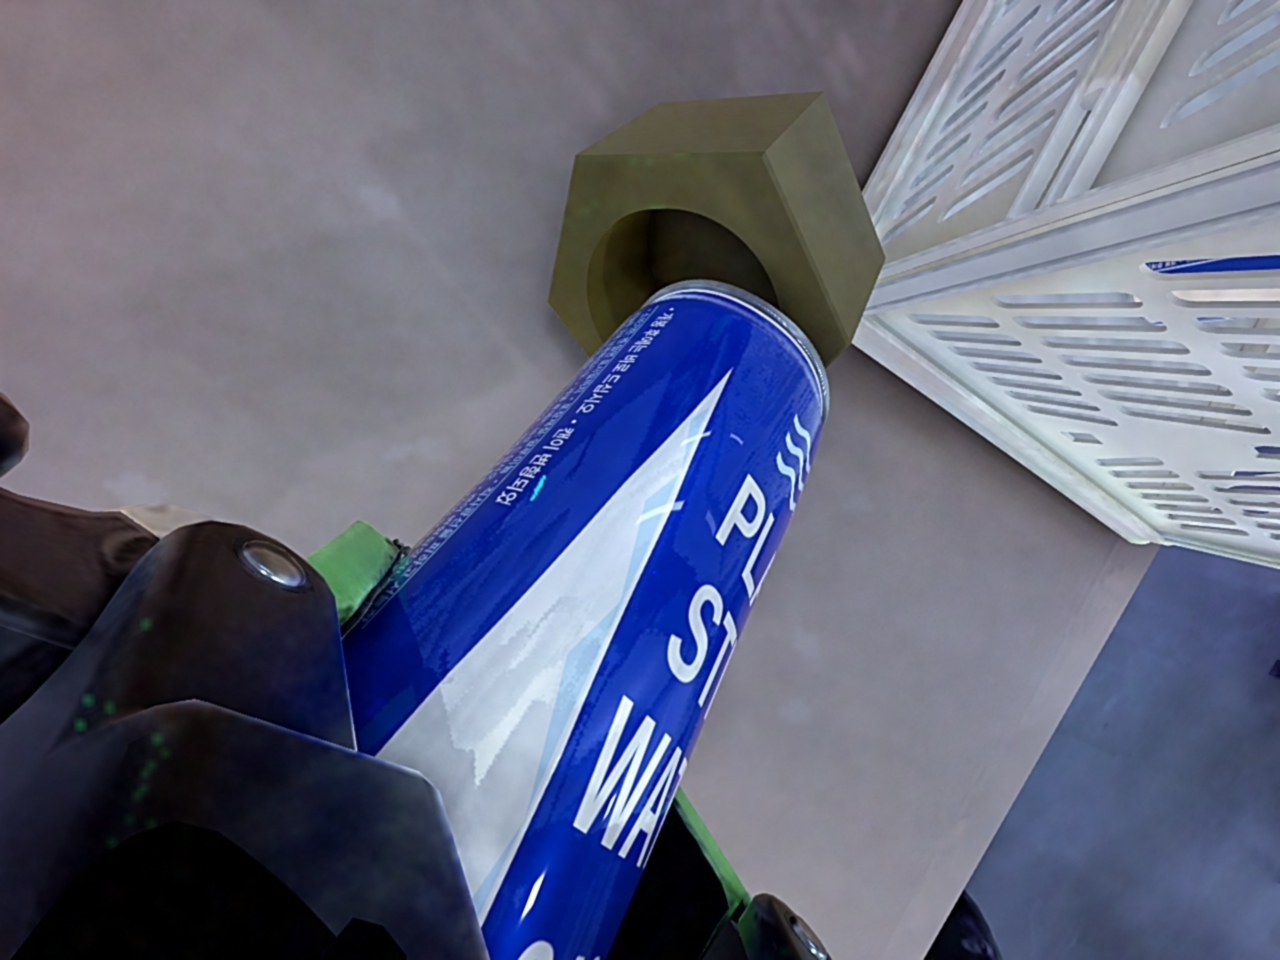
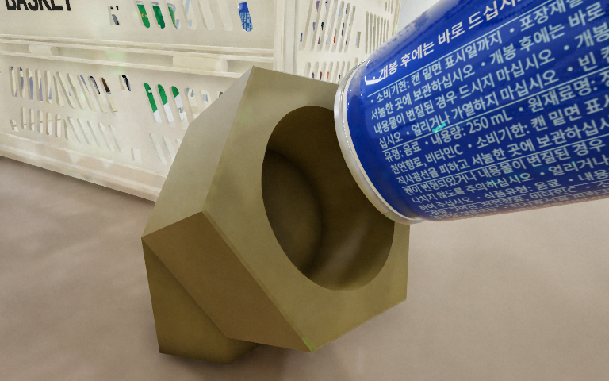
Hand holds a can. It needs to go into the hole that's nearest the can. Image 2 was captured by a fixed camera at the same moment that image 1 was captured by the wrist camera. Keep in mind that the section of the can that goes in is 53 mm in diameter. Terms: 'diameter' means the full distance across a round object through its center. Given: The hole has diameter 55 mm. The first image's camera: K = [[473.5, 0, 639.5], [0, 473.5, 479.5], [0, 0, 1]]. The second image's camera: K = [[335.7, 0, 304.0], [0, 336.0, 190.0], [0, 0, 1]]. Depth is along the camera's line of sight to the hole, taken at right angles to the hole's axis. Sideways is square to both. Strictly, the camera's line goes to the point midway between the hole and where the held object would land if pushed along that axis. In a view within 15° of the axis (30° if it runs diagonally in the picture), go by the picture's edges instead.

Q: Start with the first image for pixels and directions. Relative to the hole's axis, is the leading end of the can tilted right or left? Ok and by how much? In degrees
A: 1° right
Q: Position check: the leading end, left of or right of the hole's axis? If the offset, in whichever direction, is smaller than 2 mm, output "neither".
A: right
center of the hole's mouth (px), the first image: [676, 320]
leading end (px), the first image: [720, 383]
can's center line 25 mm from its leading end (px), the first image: [674, 452]
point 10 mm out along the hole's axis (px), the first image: [659, 341]
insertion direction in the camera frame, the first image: [0.46, -0.70, 0.54]
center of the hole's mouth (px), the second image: [338, 194]
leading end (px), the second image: [394, 140]
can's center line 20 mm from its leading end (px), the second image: [460, 115]
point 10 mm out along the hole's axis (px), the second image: [365, 185]
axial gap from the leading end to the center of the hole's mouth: 13.7 mm
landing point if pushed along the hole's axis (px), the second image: [359, 155]
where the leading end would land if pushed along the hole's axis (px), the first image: [740, 351]
